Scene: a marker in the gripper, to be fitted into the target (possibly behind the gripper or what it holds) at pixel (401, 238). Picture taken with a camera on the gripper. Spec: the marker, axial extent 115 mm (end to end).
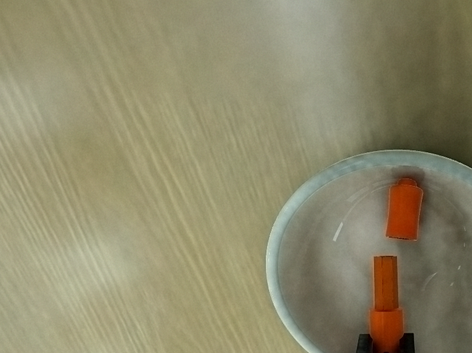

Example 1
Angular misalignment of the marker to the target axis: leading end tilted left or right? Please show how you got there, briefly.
Leading end at x=384, y=256
30 mm back along its center line: x=386, y=314
If it were straight, that would be at x=377, y=314
The difference has a component of 8.3 px right
At about 1.91 px/mm, that's 8.3 / 1.91 = 4.3 mm
Its tail end leans asin(4.3 / 30) = 8° that way, so its leading end points left
So: Left
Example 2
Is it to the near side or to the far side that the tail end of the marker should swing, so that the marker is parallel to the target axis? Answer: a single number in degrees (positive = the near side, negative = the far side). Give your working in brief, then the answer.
If it were straight, the marker would be seen about 91° from end-on
It's seen about 92° from end-on
Its tail end leans 92 - 91 = 1° to the far side, so its leading end points to the near side
So: 1
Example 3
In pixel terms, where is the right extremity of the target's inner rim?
x=414, y=240
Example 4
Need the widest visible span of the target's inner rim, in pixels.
27
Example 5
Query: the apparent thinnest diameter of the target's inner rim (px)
1
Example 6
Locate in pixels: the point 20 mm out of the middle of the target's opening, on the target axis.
x=397, y=276
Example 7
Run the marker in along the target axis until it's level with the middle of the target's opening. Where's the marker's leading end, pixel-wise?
x=386, y=236
